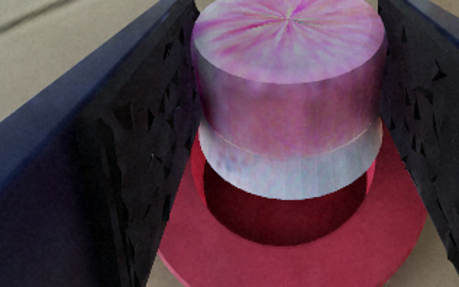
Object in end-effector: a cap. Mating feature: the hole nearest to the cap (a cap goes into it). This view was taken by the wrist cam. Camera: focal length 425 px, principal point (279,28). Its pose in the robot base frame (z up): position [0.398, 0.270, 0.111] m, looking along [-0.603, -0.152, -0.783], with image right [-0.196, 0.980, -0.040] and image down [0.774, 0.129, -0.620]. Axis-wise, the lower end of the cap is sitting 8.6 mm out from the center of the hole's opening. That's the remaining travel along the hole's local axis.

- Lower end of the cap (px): (290,120)
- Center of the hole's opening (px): (282,145)
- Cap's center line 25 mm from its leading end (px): (288,20)
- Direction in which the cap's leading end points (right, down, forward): [0.02, 0.84, 0.54]
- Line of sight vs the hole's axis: 23°
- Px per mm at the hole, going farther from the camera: 4.2
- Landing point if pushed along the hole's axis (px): (290,137)
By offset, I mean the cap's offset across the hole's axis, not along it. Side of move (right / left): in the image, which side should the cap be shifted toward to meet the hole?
Left
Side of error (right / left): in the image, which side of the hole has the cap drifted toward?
Right
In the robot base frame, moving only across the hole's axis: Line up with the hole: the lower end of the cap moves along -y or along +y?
-y
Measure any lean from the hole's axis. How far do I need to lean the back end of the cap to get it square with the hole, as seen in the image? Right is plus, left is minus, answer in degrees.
-2°
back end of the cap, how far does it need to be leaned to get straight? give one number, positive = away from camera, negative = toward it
-19°
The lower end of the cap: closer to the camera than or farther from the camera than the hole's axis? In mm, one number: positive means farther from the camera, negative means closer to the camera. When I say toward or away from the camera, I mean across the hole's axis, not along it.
1.8
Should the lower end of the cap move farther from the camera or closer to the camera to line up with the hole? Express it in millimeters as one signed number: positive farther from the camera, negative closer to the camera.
-1.8
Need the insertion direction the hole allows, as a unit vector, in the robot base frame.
[0.00, 0.00, -1.00]
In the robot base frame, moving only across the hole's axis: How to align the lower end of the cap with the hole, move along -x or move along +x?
+x
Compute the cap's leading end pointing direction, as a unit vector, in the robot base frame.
[0.33, 0.05, -0.94]
